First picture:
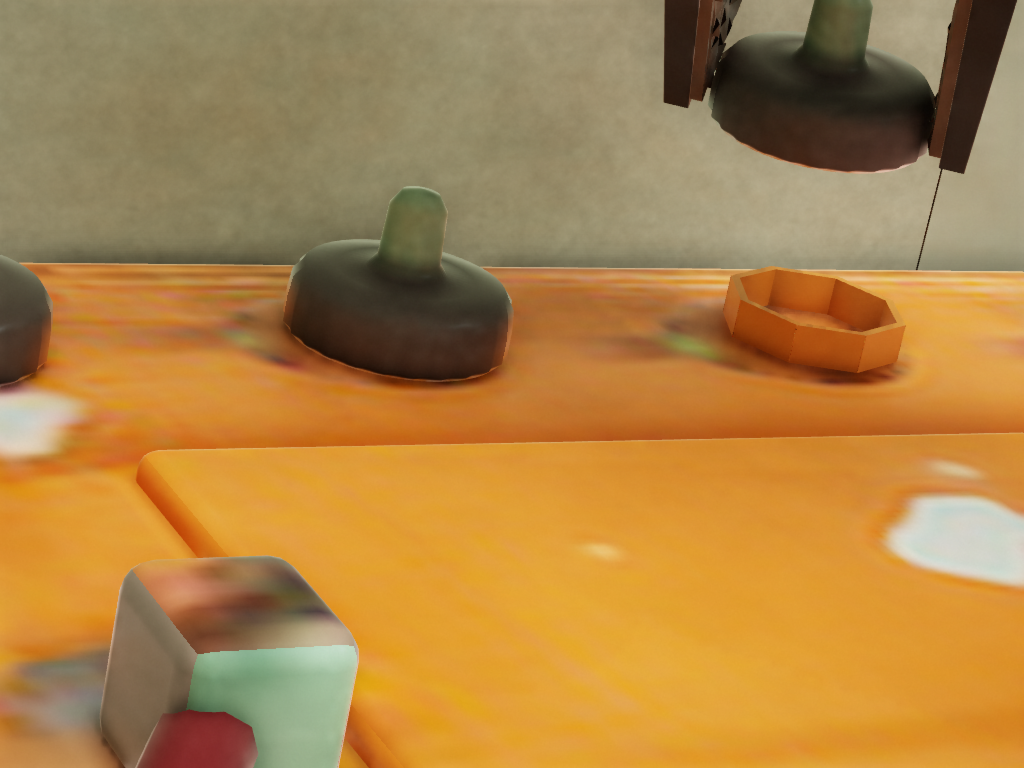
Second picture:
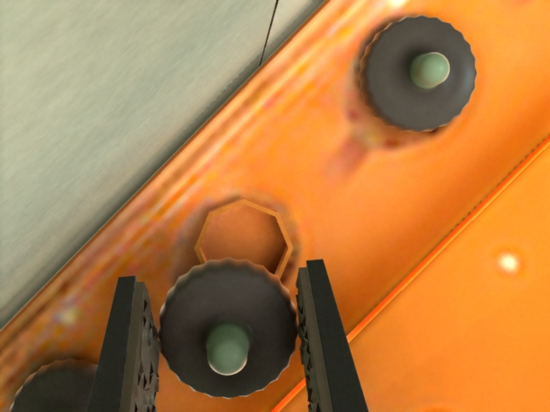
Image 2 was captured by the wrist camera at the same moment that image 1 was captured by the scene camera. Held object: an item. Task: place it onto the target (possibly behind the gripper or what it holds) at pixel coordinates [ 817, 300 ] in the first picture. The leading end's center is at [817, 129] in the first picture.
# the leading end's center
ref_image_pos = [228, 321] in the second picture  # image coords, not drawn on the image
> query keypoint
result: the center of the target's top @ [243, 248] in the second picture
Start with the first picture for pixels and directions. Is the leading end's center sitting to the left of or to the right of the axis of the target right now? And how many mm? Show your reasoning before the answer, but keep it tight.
Leading end at [817, 129], target at [817, 300]
Gap along the axis ≈ 32.4 mm
Pushed straight on, it lands at [773, 316]
Its miss has a component of 39.4 px left
Scale that way ≈ 6.05 px/mm
Offset = 39.4 / 6.05 = 6.5 mm
=> Left, 6.5 mm
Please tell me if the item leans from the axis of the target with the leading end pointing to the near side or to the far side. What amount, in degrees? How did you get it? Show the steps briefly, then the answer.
If it were straight, the item would be seen about 75° from end-on
It's seen about 69° from end-on
Its tail end leans 75 - 69 = 6° to the near side, so its leading end points to the far side
=> Far side, 6 deg
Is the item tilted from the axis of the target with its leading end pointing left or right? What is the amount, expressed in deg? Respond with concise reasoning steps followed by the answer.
Leading end at [817, 129]
20 mm back along its center line: [841, 12]
If it were straight, that would be at [845, 10]
The difference has a component of 2.4 px left
At about 6.36 px/mm, that's 2.4 / 6.36 = 0.4 mm
Its tail end leans asin(0.4 / 20) = 1° that way, so its leading end points right
=> Right, 1 deg
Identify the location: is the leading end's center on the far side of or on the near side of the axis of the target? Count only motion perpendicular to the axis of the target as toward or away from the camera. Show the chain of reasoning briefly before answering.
Leading end at [817, 129], target at [817, 300]
Gap along the axis ≈ 32.4 mm
Pushed straight on, it lands at [773, 316]
Its miss has a component of 26.1 px to the near side
Scale that way ≈ 1.92 px/mm
Offset = 26.1 / 1.92 = 13.6 mm
=> Near side
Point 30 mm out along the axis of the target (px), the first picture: [858, 131]
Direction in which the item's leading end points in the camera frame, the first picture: [-0.15, 0.88, 0.45]
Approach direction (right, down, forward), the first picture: [-0.19, 0.92, 0.36]
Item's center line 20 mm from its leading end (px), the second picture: [227, 353]
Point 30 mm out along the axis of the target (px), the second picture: [244, 265]
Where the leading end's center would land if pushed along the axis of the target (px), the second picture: [230, 294]
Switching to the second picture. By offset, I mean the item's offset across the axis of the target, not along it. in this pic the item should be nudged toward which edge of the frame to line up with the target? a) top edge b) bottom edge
a
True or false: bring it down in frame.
False
